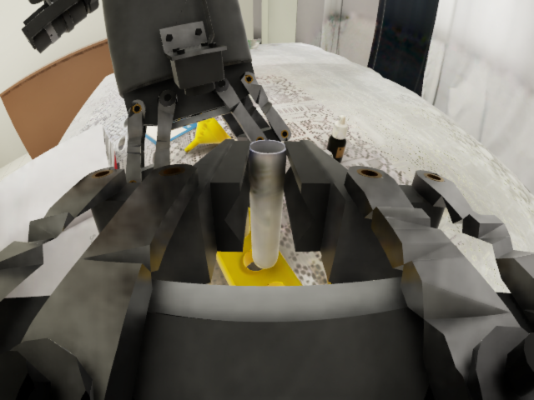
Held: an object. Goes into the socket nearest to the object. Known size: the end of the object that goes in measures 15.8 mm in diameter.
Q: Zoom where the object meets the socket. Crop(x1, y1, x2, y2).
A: crop(210, 170, 330, 290)
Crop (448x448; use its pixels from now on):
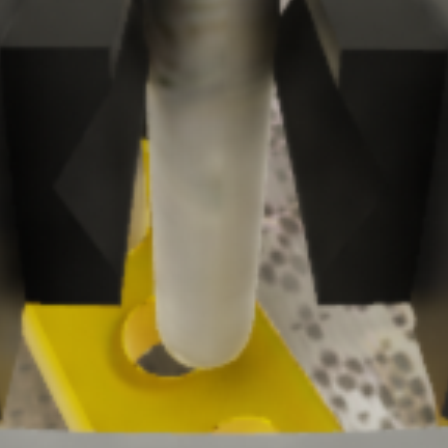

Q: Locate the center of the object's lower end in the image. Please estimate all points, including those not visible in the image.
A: (204, 343)

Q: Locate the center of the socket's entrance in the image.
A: (170, 335)

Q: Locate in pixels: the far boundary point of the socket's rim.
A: (169, 296)

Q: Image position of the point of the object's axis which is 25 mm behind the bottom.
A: (206, 236)

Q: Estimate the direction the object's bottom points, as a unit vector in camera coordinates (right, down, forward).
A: [-0.02, 0.82, 0.58]

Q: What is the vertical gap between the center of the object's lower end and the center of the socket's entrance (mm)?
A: 4.9 mm

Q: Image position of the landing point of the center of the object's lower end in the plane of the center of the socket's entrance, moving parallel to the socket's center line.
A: (204, 355)

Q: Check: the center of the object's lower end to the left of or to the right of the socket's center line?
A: Right

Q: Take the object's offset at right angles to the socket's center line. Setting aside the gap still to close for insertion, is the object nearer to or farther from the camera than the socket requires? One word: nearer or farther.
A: nearer

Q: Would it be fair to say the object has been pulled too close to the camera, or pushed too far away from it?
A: pulled

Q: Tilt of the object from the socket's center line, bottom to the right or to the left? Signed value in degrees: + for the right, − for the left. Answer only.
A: -1

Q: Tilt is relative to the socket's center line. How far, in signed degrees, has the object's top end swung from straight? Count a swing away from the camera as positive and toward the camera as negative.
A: +13°

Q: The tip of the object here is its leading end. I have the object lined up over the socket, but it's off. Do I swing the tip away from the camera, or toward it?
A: Away from the camera.
